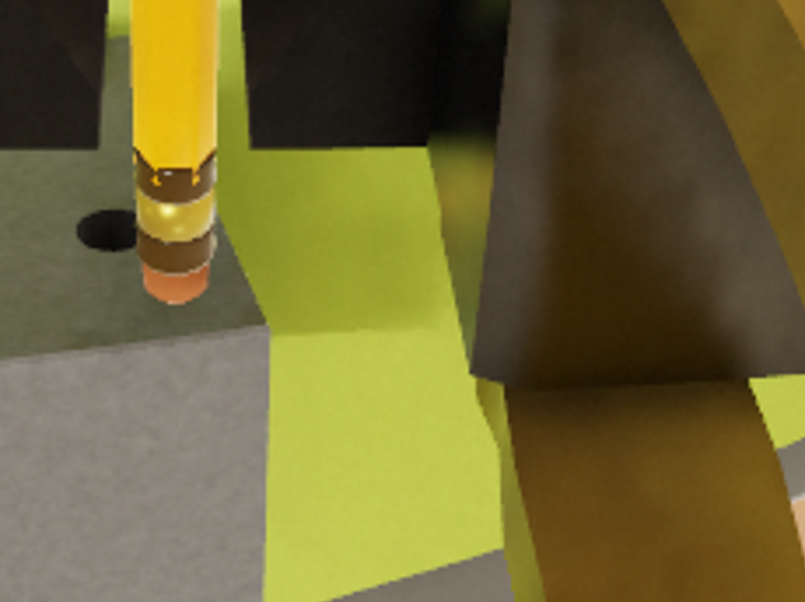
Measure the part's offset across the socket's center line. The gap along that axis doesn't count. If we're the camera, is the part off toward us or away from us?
toward us

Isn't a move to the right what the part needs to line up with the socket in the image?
No

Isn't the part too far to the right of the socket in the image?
Yes

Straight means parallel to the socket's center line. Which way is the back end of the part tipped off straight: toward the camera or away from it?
The back end is tipped toward the camera.

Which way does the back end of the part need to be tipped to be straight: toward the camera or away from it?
The back end needs to be tipped away from the camera.
